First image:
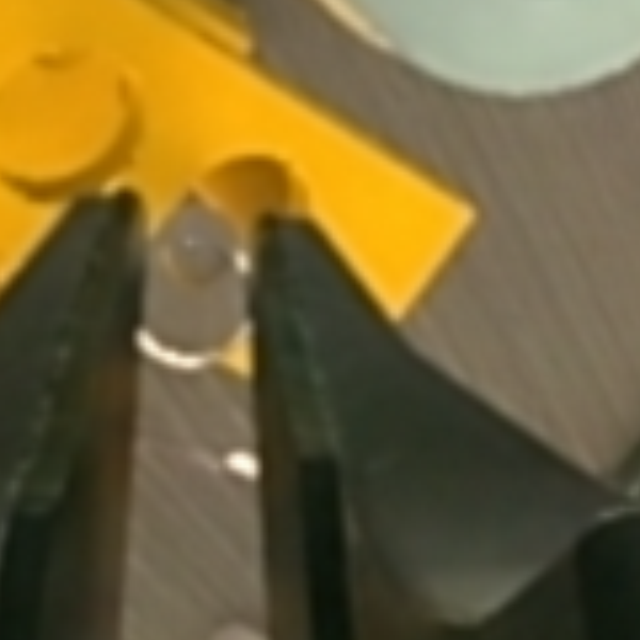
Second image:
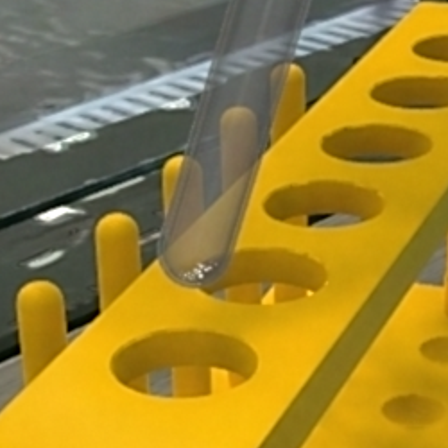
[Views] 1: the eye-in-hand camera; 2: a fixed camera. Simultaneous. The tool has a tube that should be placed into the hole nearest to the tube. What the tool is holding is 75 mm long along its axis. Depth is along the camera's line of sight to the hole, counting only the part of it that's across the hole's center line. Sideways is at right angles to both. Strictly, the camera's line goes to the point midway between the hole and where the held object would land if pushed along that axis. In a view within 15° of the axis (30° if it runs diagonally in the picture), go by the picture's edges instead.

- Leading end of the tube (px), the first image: (197, 245)
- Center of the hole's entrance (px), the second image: (185, 361)
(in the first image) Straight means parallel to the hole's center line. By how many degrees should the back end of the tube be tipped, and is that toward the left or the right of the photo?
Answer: 1.9°, toward the right.
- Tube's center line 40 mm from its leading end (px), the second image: (259, 35)
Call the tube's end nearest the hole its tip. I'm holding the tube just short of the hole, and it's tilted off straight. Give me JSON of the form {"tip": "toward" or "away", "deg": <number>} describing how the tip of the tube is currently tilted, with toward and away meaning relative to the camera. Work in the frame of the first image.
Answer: {"tip": "away", "deg": 34.6}
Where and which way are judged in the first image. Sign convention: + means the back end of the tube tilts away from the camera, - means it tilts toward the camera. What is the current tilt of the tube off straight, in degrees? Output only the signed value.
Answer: -34.6
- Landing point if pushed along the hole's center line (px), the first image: (176, 221)
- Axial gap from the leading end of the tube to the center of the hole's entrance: 7.3 mm
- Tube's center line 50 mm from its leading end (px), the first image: (194, 276)
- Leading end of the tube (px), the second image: (183, 286)
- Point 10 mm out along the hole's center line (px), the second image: (182, 300)
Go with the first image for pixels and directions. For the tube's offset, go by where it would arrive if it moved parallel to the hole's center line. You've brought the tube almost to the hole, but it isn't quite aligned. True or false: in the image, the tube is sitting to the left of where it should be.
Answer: True
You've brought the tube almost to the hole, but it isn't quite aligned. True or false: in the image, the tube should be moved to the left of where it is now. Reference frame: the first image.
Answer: False
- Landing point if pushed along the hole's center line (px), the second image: (185, 329)
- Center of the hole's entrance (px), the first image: (242, 226)
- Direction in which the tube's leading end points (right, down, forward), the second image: [-0.29, 0.96, -0.01]
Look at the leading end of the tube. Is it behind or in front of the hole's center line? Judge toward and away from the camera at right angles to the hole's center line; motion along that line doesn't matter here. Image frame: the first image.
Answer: In front
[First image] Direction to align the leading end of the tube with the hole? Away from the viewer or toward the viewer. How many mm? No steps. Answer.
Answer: Away, 8.2 mm
